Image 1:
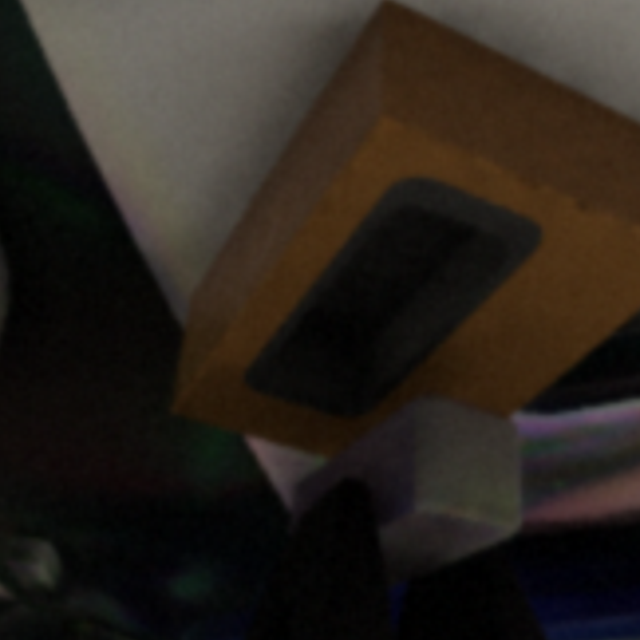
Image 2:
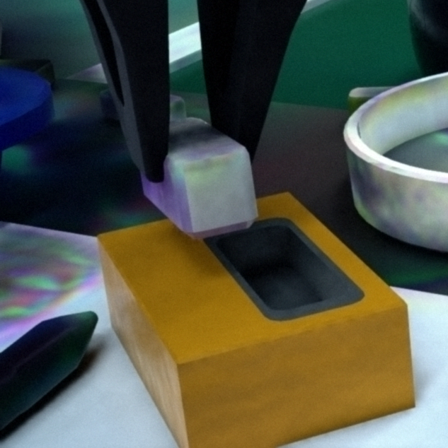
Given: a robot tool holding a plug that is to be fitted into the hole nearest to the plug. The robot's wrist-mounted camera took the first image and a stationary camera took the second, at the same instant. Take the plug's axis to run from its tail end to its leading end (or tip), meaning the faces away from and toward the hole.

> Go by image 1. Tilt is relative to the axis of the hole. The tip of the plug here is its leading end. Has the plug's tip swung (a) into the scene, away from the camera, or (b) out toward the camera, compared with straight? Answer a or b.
b
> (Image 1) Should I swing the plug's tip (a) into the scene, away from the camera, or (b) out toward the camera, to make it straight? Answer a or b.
a
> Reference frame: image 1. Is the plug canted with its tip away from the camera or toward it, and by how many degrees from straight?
Tip toward the camera, 5°
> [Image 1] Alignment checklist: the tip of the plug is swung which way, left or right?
right
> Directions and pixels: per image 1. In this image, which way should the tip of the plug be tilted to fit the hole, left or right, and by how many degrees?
Left, 3 degrees
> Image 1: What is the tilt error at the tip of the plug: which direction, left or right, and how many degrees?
Right, 3°
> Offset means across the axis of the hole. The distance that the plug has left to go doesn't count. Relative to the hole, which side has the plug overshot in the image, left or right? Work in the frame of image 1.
Right
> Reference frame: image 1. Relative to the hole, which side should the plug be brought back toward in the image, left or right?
Left
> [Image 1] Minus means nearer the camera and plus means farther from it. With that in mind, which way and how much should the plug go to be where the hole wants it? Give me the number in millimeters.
-18.0 mm
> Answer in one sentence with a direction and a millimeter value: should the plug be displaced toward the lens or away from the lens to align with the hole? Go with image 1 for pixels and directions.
It should be displaced 18.0 mm toward the lens.
